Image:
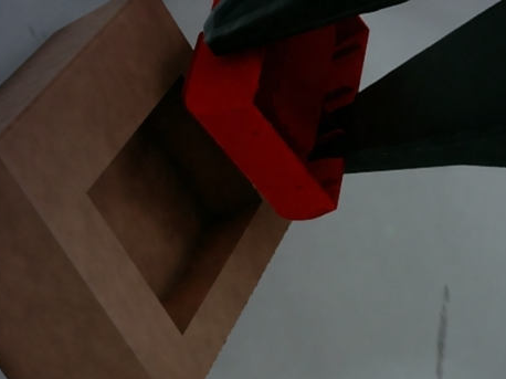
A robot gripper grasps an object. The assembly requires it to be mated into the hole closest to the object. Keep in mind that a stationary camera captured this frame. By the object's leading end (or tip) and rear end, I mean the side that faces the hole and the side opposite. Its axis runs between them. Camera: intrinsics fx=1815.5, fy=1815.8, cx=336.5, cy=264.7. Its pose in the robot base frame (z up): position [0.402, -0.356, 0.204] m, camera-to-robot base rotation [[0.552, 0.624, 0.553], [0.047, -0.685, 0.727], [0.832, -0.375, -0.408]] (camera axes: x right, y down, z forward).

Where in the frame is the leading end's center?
(225, 105)
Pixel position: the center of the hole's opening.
(182, 197)
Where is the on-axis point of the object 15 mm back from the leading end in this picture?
(280, 79)
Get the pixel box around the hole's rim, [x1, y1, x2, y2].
[86, 73, 262, 335]
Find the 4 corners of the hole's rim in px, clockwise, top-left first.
(181, 73), (262, 200), (182, 335), (86, 192)
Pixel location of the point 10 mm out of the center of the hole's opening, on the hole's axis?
(220, 178)
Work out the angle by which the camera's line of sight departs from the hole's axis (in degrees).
62
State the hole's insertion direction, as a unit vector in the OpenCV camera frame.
[-0.83, 0.38, 0.41]
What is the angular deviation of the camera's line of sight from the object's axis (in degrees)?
62
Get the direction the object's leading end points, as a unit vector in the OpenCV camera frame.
[-0.83, 0.34, 0.45]
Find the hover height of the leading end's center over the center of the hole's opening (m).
0.0071
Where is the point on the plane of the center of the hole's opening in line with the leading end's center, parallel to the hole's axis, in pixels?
(198, 118)
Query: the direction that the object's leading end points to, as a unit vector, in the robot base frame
[0.01, 0.06, -1.00]
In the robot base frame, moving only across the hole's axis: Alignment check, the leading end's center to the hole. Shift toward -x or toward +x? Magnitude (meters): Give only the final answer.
0.0013 m -x
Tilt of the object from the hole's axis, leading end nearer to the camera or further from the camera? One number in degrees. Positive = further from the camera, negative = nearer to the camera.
3
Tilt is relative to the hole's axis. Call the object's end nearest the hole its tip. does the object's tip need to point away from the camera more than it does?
no
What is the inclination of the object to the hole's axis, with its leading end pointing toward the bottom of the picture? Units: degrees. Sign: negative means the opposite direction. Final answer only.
-1
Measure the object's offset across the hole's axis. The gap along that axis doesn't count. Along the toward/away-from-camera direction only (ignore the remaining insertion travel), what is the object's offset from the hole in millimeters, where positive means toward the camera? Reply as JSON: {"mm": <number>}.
{"mm": -24.1}
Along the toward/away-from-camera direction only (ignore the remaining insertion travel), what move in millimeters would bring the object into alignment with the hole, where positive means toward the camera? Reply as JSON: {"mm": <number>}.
{"mm": 24.1}
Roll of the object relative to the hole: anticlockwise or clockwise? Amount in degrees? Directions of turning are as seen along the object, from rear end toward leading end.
16 deg anticlockwise
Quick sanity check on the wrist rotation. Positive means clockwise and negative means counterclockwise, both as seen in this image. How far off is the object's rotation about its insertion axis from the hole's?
-16°
